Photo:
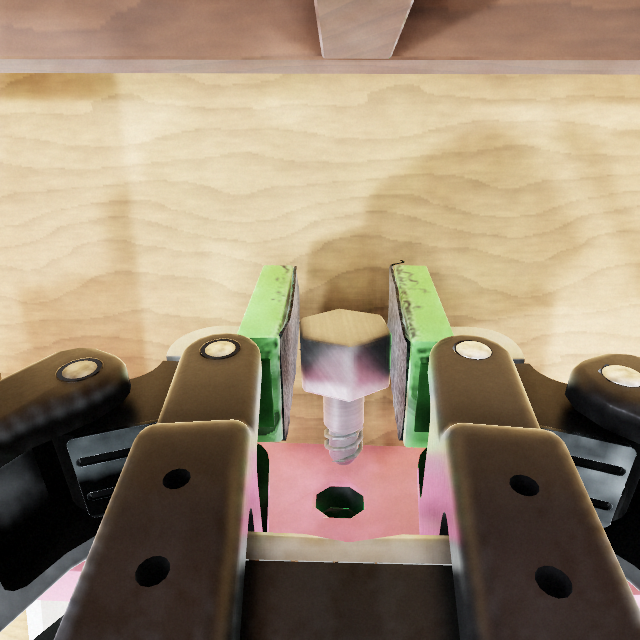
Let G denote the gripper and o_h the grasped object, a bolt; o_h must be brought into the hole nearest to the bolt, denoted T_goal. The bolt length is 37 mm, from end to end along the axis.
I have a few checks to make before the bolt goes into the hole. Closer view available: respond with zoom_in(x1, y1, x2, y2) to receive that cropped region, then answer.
zoom_in(230, 310, 460, 540)
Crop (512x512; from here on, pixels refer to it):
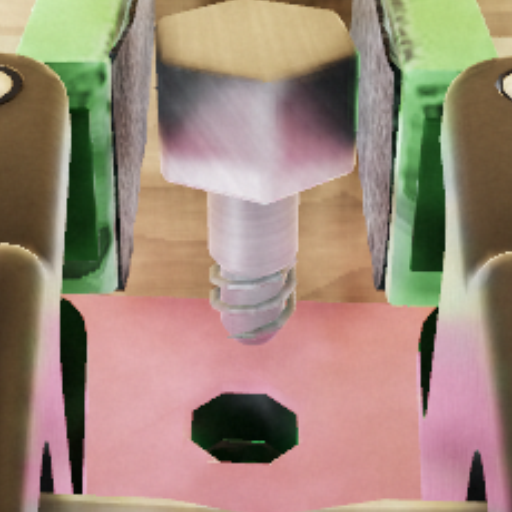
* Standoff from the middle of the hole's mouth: 4 mm
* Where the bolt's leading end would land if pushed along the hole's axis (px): (251, 364)

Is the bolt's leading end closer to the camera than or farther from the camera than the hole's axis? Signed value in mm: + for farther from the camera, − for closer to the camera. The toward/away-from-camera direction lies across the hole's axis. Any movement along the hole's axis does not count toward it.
10

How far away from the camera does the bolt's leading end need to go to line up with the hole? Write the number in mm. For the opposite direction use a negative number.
-10
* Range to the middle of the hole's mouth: 12.2 cm
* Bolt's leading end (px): (252, 332)
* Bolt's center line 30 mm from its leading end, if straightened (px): (259, 87)
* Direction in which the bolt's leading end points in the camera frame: [0.01, 0.93, 0.36]

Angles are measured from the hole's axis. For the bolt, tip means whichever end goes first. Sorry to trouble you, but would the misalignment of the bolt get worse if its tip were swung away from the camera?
Yes
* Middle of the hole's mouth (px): (244, 420)

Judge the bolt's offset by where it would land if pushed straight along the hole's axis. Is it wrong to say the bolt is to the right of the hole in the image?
No

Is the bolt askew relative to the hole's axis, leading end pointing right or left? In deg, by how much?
Right, 1°

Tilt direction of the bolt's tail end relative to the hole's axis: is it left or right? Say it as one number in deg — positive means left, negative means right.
1
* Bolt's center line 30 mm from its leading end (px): (253, 94)
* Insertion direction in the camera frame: [-0.01, 0.95, 0.31]
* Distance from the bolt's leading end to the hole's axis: 10 mm
